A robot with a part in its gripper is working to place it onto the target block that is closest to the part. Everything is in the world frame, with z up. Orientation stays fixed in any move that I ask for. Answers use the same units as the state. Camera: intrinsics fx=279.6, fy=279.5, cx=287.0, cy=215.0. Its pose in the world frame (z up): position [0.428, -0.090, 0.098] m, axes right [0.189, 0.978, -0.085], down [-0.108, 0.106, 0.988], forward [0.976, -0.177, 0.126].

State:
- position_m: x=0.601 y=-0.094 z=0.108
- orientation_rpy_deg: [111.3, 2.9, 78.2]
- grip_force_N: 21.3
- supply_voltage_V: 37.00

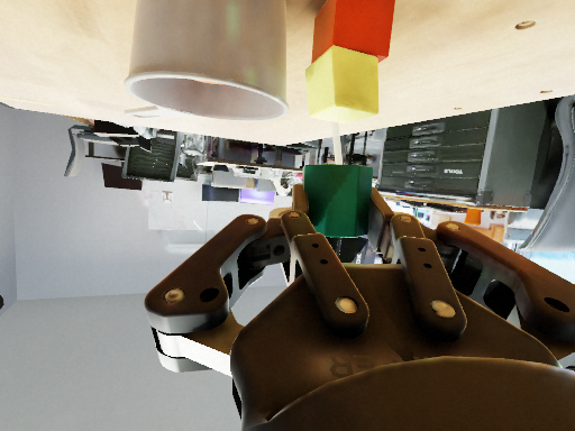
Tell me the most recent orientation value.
[111.3, 2.9, 78.2]
